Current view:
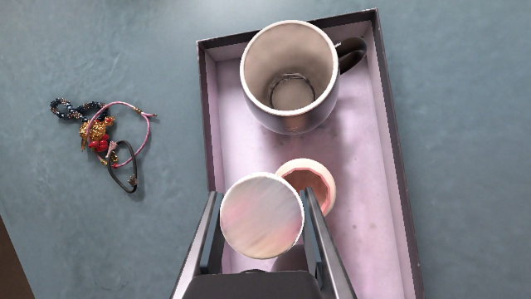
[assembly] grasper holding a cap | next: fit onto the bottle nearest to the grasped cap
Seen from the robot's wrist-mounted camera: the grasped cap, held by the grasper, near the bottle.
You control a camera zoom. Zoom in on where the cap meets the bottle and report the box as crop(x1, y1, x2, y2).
crop(180, 90, 380, 290)
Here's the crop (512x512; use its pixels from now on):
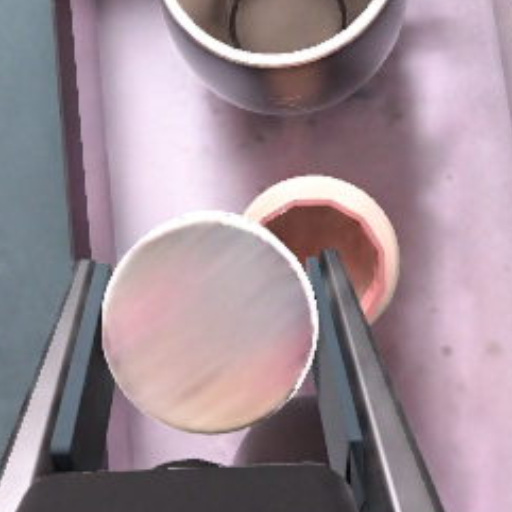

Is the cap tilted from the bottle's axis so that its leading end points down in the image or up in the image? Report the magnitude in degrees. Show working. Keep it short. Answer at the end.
Leading end at (210, 304)
10 mm back along its center line: (209, 314)
If it were straight, that would be at (202, 313)
The difference has a component of 1.1 px down in the image
At about 5.05 px/mm, that's 1.1 / 5.05 = 0.2 mm
Its tail end leans asin(0.2 / 10) = 1° that way, so its leading end points up in the image
=> up, 1 degree

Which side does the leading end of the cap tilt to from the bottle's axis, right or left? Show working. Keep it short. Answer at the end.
Leading end at (210, 304)
10 mm back along its center line: (209, 314)
If it were straight, that would be at (202, 313)
The difference has a component of 7.6 px right
At about 4.89 px/mm, that's 7.6 / 4.89 = 1.6 mm
Its tail end leans asin(1.6 / 10) = 9° that way, so its leading end points left
=> left

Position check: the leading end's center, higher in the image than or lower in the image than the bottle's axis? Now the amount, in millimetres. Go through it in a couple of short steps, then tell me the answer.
Leading end at (210, 304), bottle at (313, 269)
Gap along the axis ≈ 20.4 mm
Pushed straight on, it lands at (224, 290)
Its miss has a component of 23.2 px down in the image
Scale that way ≈ 4.07 px/mm
Offset = 23.2 / 4.07 = 5.7 mm
=> lower, 5.7 mm
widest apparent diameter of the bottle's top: 145 px
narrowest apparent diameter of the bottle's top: 140 px
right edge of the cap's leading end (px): (304, 304)
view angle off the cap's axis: 11 degrees
